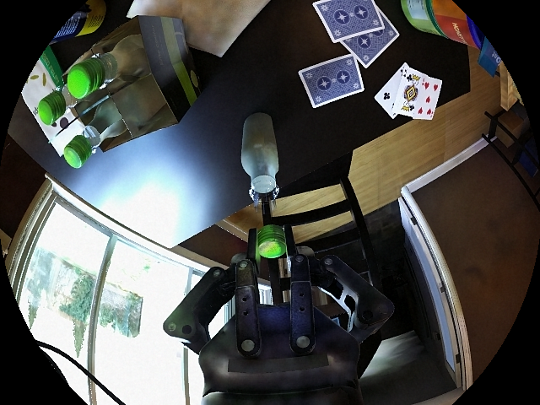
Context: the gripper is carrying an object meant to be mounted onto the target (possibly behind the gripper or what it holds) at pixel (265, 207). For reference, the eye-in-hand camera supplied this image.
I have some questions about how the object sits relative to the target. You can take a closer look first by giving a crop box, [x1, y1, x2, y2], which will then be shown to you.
[230, 190, 330, 290]
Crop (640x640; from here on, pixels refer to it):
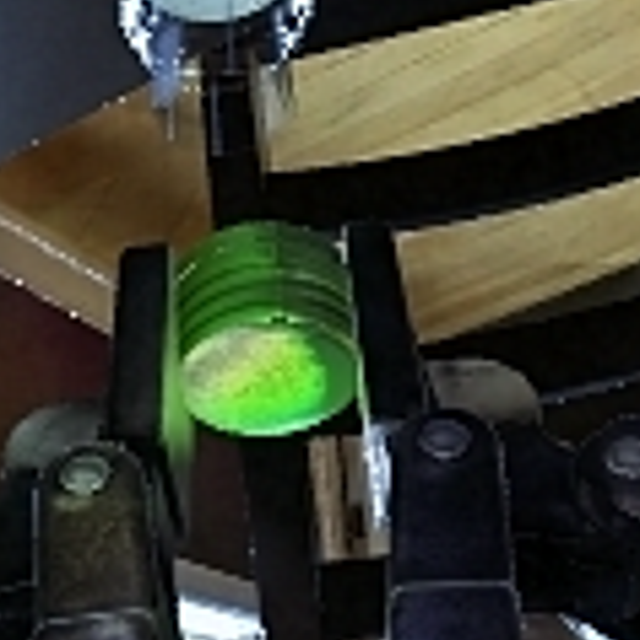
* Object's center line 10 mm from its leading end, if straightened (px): (266, 347)
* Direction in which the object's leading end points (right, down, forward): [-0.07, -0.62, 0.78]
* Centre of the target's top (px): (225, 114)

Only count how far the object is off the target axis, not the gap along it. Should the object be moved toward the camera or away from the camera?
toward the camera
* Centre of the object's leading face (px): (260, 284)
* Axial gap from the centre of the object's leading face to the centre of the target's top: 21.1 mm

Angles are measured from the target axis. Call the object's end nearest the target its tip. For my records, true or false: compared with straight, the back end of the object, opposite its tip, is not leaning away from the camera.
True

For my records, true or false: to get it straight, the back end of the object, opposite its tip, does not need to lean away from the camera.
False
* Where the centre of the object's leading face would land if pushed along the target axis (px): (249, 164)
